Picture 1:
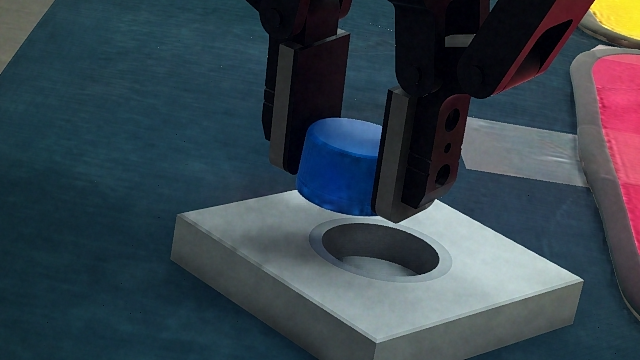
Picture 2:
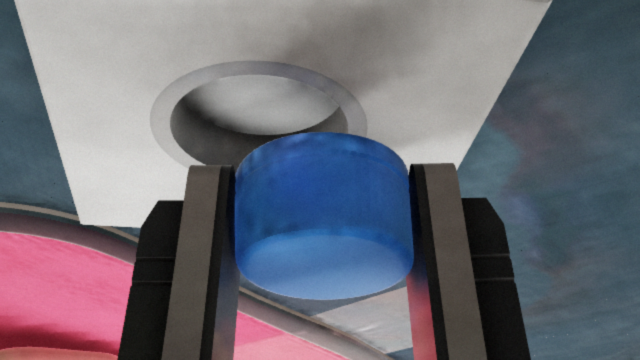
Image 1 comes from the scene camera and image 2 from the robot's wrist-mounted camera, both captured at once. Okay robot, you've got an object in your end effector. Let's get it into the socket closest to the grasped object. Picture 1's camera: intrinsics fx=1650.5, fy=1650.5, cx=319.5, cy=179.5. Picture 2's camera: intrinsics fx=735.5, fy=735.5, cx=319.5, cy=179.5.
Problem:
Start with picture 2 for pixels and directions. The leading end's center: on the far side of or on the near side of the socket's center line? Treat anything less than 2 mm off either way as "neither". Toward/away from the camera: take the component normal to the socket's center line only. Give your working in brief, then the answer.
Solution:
Picture 2: leading end at (322, 178), socket at (260, 131)
Picture 1: leading end at (348, 195), socket at (380, 248)
Let g be the gap along the axis, d the offset away from picture 2's camera, and s the offset to the right in picture 2
s ≈ 11.2 mm
In picture 2 it looks 7.7 mm out along the axis: 0.82 g + 0.57 d - 0.03 s = 7.7
In picture 1 it looks -11.4 mm across the axis (right is positive): 0.57 d - 0.82 s = -11.4
Solving: g = 12.5 mm, d = -3.9 mm
Final answer: near side

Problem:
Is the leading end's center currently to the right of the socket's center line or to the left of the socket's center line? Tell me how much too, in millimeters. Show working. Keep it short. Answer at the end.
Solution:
Leading end at (322, 178), socket at (260, 131)
Gap along the axis ≈ 12.4 mm
Pushed straight in, it lands at (321, 119)
Its miss has a component of 61.1 px right
Scale that way ≈ 5.45 px/mm
Offset = 61.1 / 5.45 = 11.2 mm
Final answer: right, 11.2 mm

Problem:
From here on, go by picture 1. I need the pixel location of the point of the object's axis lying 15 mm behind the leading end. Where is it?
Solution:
(358, 144)

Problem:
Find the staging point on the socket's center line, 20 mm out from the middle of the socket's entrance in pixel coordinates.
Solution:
(394, 182)

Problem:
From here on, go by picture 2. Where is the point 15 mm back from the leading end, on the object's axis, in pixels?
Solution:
(323, 257)

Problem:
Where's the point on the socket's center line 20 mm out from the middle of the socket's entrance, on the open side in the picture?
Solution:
(256, 227)

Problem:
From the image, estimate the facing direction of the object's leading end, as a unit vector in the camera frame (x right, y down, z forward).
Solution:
[-0.01, -0.86, 0.51]

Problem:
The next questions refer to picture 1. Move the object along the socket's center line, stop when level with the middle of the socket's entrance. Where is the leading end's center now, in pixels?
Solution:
(340, 235)

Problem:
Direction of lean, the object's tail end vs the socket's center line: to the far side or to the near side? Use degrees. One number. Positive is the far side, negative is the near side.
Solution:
0
